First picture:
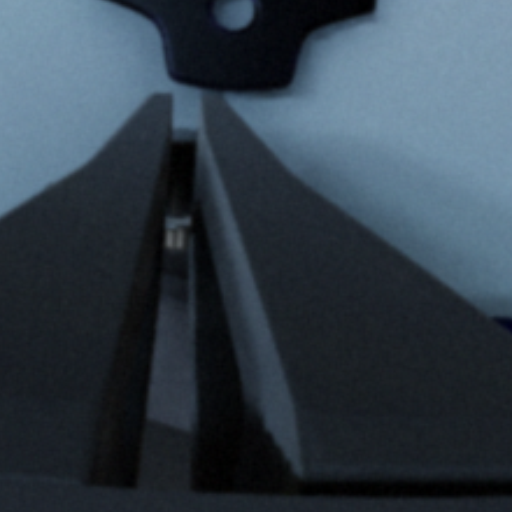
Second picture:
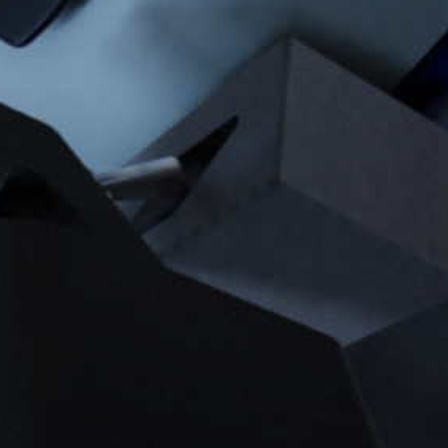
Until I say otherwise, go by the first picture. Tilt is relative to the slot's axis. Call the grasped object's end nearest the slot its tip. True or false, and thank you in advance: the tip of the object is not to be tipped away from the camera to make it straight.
False
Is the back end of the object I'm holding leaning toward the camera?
No.
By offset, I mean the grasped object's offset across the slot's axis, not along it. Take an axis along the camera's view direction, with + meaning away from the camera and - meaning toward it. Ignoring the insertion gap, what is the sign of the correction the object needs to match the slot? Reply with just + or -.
+
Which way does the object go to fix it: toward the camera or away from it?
Away from the camera, 4 mm.
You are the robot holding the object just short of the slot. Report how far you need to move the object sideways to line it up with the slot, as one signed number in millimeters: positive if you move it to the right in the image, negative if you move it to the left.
+6 mm
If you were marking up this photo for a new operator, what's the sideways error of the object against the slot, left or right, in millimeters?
Left, 6 mm
